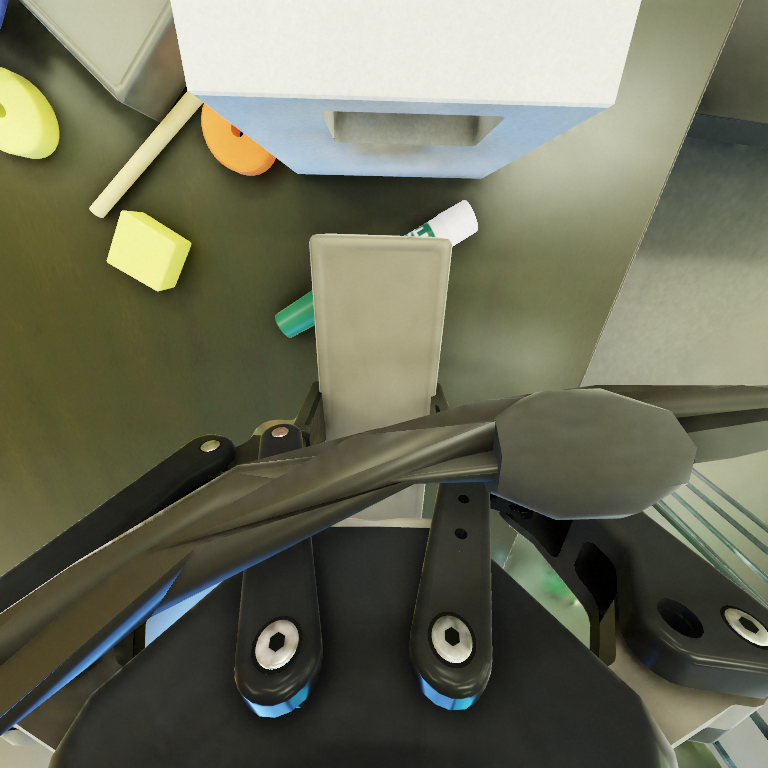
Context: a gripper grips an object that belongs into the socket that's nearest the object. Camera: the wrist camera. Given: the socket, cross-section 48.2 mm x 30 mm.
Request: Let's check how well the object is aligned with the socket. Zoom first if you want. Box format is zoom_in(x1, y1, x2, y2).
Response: zoom_in(190, 0, 650, 460)
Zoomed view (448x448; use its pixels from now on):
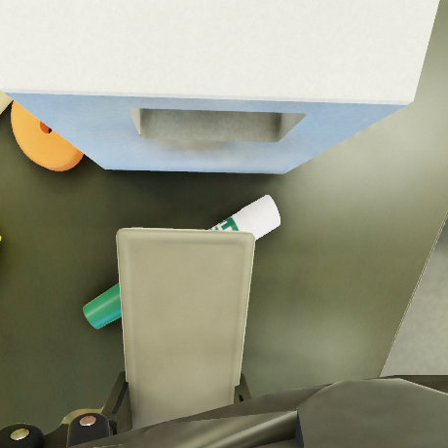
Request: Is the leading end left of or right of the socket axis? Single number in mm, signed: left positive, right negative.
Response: 8.0
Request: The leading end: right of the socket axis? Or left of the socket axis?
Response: left
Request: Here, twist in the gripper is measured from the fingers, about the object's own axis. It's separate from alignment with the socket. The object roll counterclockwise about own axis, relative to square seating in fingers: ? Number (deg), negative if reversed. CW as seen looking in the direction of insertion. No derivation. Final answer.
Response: 1
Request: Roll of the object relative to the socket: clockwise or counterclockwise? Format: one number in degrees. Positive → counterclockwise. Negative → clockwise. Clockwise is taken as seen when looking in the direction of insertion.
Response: 1
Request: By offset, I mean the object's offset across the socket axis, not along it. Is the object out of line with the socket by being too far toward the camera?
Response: No
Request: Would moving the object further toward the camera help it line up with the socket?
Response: Yes
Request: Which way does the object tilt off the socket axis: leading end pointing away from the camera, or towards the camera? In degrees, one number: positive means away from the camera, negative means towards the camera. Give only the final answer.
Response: -1
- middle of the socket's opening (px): x=213, y=127
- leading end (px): x=186, y=229
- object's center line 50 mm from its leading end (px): x=183, y=356
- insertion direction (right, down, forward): [0.02, -0.90, -0.43]
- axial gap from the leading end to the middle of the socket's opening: 28.6 mm
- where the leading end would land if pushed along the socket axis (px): x=188, y=131
